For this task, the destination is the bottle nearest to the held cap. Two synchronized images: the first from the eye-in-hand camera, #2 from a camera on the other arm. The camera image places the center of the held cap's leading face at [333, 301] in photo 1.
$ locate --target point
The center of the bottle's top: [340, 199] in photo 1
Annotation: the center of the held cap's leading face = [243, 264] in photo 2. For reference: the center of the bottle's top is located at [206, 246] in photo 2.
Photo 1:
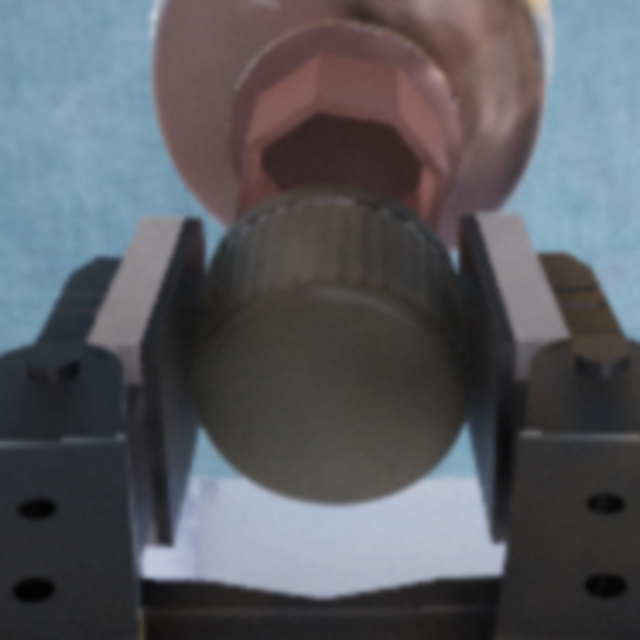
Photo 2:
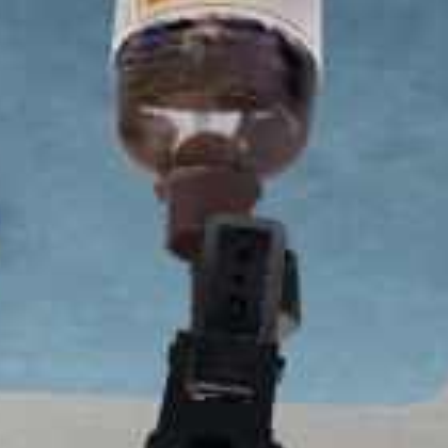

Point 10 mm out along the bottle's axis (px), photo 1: [338, 238]
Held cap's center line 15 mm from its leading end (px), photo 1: [331, 378]
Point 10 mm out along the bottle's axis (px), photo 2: [204, 278]
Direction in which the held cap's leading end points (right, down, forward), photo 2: [-0.03, -0.86, 0.50]
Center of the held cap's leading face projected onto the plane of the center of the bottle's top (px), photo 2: [243, 249]
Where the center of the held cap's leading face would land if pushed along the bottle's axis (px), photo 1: [333, 281]
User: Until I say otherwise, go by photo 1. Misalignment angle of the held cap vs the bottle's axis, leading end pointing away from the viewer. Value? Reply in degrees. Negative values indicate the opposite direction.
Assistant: -4
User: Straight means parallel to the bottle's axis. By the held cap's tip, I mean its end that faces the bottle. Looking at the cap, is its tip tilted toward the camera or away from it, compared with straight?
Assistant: toward
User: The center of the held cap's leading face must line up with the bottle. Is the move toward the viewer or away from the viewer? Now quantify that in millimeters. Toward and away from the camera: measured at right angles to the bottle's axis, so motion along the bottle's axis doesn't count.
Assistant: Toward, 11 mm
